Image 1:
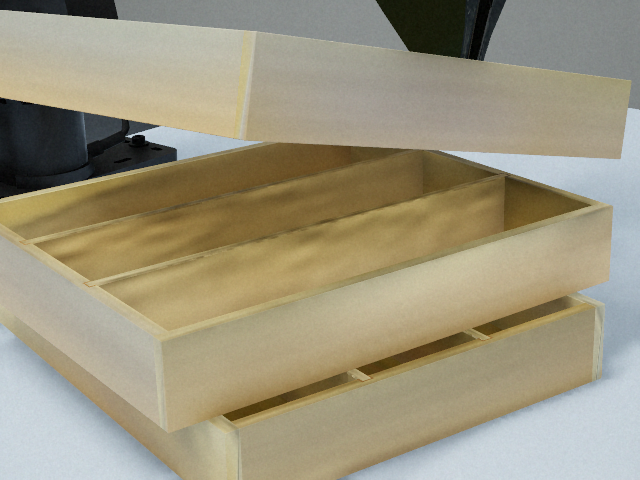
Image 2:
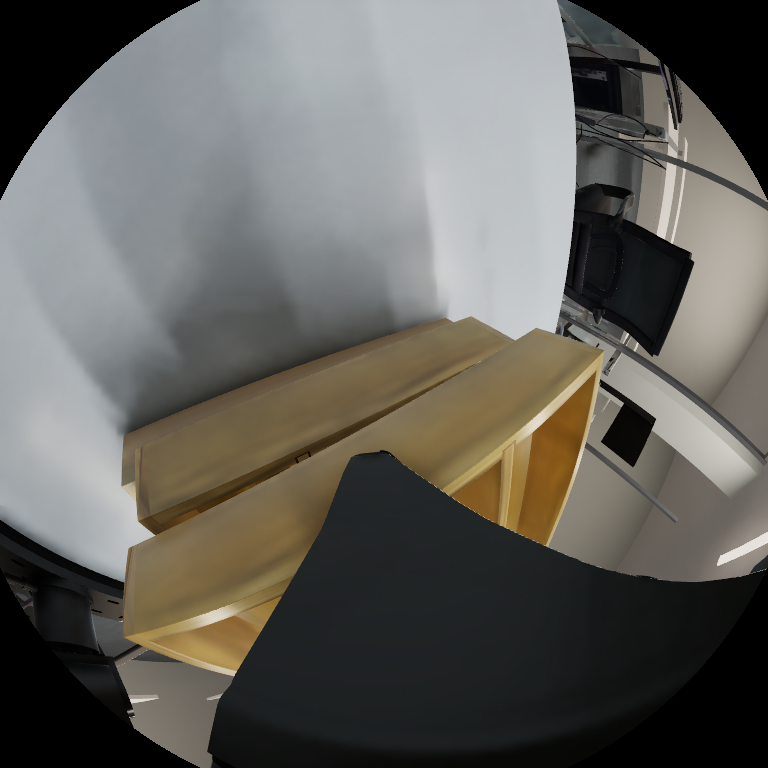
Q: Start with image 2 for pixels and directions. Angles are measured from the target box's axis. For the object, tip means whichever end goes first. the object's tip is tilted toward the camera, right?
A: no
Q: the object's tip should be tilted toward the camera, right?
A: yes
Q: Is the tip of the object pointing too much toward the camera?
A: No
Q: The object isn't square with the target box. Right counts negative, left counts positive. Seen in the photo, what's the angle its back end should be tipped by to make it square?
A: -2°
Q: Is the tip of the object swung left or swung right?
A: It's swung right.
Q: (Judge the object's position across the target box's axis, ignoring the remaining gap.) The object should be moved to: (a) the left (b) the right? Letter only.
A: a
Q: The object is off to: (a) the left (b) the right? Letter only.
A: b
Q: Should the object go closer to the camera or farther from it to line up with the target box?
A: Farther
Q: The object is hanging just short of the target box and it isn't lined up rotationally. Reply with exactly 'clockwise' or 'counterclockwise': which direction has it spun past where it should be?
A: counterclockwise
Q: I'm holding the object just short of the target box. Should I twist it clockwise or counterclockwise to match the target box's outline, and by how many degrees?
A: Clockwise, 8 degrees.
